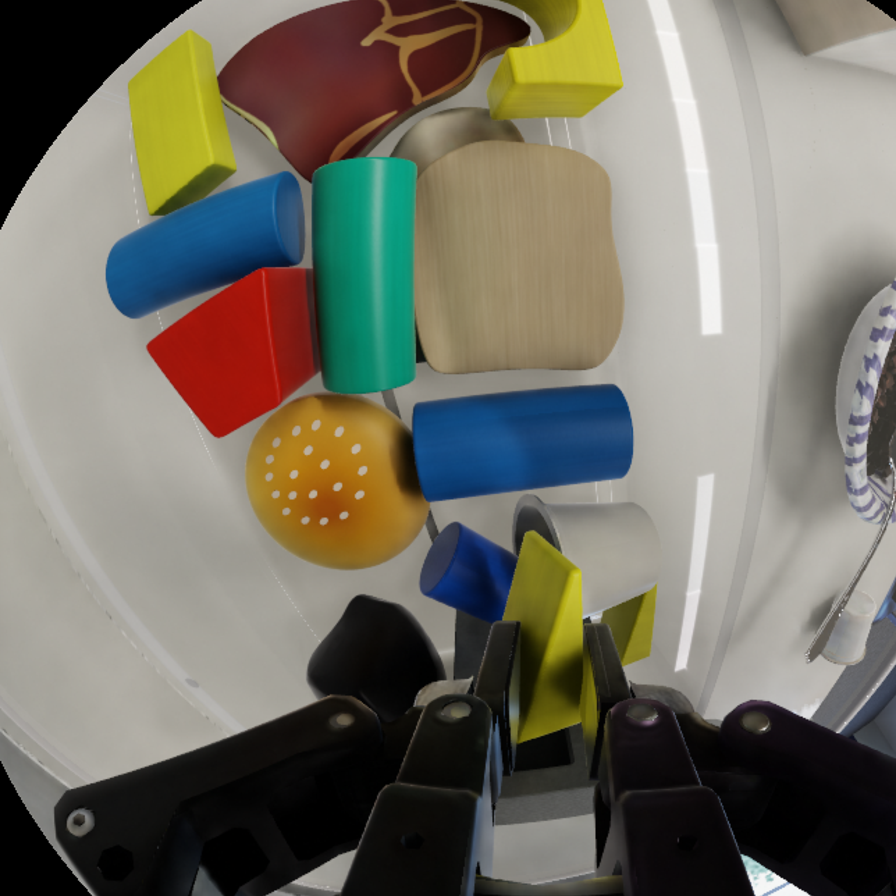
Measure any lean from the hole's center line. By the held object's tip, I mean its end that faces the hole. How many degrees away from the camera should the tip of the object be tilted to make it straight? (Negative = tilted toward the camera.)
16°
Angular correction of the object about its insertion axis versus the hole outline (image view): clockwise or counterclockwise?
clockwise
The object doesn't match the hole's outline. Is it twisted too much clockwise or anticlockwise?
anticlockwise
